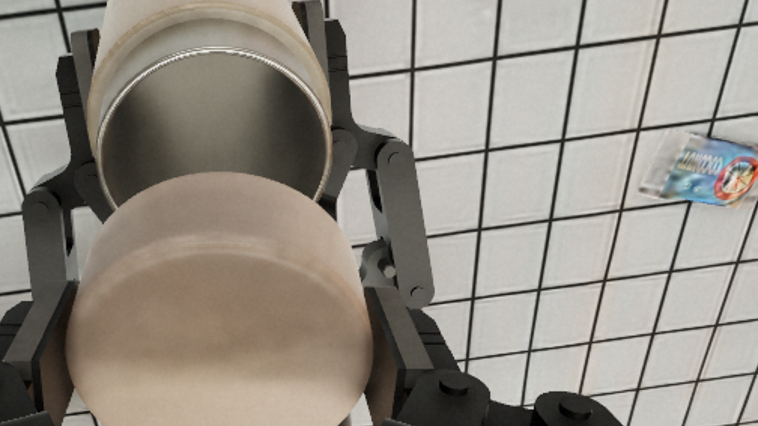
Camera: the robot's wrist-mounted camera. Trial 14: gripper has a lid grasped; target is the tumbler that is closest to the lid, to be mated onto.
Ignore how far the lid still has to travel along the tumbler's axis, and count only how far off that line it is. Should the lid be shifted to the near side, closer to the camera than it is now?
Yes
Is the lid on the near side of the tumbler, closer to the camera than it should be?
No
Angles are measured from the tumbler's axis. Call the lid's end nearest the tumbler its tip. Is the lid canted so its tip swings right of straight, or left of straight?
Right
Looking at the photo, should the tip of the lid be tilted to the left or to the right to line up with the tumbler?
To the left.
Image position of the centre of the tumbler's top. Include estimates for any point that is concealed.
(215, 163)
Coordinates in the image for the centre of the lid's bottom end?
(221, 291)
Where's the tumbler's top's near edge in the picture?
(201, 45)
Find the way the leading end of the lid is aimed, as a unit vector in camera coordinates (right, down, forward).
[0.01, -0.57, 0.82]
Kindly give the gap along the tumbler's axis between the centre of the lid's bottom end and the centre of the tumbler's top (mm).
18.9 mm
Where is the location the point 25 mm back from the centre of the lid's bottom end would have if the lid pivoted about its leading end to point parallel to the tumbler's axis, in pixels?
(229, 364)
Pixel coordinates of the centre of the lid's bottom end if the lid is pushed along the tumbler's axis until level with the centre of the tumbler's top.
(216, 246)
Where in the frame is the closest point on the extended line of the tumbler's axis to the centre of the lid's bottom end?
(221, 203)
